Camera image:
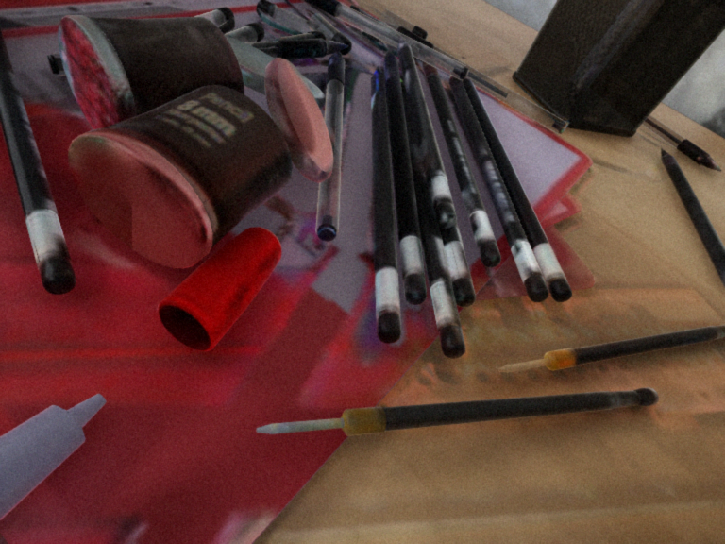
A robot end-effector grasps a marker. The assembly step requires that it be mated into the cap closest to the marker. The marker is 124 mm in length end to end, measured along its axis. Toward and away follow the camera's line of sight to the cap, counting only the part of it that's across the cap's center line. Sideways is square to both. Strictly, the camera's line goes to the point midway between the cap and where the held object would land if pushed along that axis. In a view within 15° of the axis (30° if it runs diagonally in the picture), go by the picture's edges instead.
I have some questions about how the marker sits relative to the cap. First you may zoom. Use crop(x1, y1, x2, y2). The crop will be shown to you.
crop(0, 244, 300, 544)
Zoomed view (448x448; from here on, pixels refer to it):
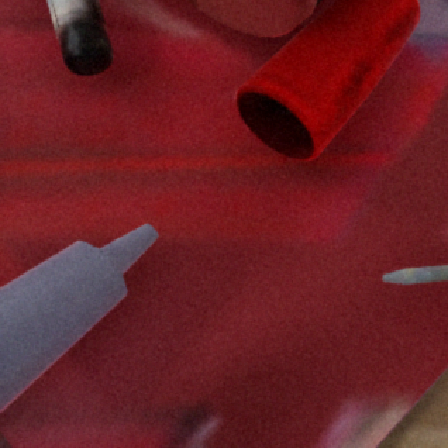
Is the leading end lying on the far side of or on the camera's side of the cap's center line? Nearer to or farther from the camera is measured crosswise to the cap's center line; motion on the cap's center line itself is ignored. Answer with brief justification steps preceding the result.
Leading end at (152, 230), cap at (275, 126)
Gap along the axis ≈ 22.9 mm
Pushed straight in, it lands at (269, 112)
Its miss has a component of 6.8 px towards the camera
Scale that way ≈ 2.97 px/mm
Offset = 6.8 / 2.97 = 2.3 mm
Answer: Camera's side
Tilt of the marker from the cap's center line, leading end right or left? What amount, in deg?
Right, 9 deg
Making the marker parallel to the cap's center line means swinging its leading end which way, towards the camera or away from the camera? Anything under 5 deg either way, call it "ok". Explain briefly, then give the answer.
Leading end at (152, 230)
10 mm back along its center line: (76, 287)
If it were straight, that would be at (87, 296)
The difference has a component of 0.1 px towards the camera
At about 1.69 px/mm, that's 0.1 / 1.69 = 0.1 mm
Its rear end leans asin(0.1 / 10) = 1° that way, so its leading end points away from the camera
Answer: ok
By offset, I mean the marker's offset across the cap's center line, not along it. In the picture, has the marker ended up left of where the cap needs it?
Yes
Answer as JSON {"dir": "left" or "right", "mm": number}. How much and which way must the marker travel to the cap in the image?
{"dir": "right", "mm": 2.1}
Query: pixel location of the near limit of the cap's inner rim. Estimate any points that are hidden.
(290, 111)
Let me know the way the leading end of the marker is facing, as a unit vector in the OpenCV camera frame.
[0.50, -0.48, 0.72]
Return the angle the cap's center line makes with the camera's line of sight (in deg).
64 deg
